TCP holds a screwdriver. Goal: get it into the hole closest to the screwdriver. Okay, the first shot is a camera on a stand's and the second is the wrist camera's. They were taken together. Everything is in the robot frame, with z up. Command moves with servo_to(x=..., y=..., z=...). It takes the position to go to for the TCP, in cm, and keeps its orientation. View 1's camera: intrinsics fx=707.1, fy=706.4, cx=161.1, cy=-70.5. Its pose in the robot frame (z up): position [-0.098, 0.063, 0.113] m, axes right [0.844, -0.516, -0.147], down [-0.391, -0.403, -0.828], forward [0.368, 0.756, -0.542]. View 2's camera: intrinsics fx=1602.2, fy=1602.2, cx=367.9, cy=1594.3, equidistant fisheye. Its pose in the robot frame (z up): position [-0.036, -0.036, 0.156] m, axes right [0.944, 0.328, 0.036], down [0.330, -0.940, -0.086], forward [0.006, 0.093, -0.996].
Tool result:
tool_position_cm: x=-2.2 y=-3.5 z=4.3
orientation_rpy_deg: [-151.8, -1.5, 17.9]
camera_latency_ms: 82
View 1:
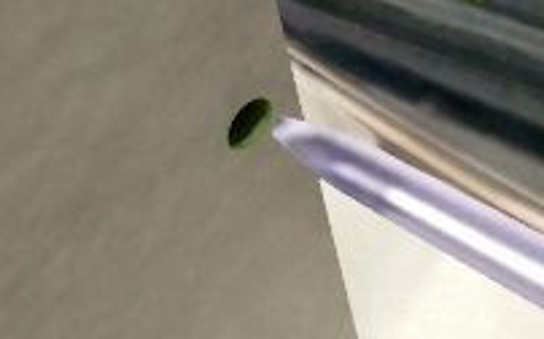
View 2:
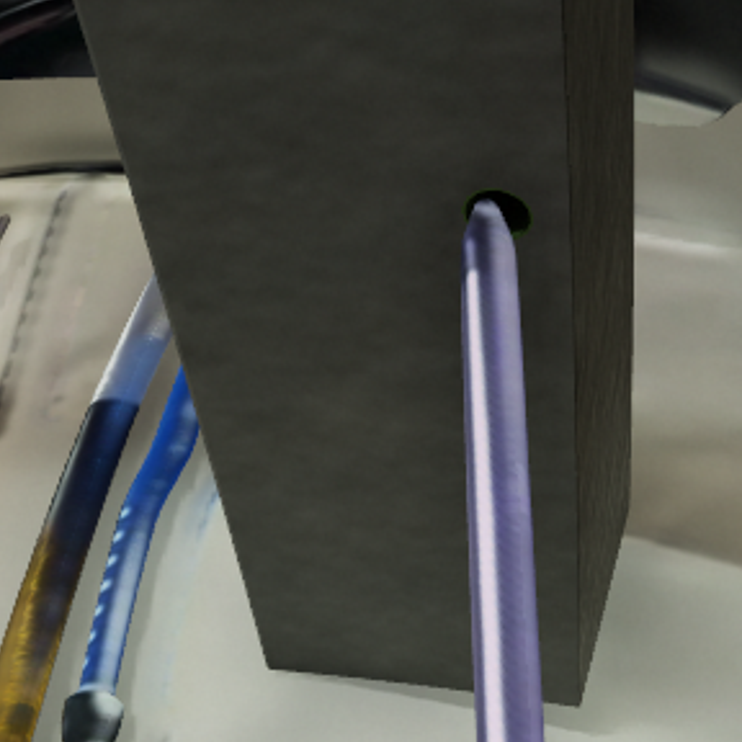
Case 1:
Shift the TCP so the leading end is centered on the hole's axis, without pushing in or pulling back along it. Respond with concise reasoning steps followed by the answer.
Now at x=-2.2 y=-3.5 z=4.3
Move by x=0.1 y=0.0 z=-0.5
x: -2.2 + 0.1 = -2.1
y: -3.5 + 0.0 = -3.5
z: 4.3 - 0.5 = 3.8
Answer: servo_to(x=-2.1, y=-3.5, z=3.8)
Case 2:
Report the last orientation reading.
[-151.8, -1.5, 17.9]
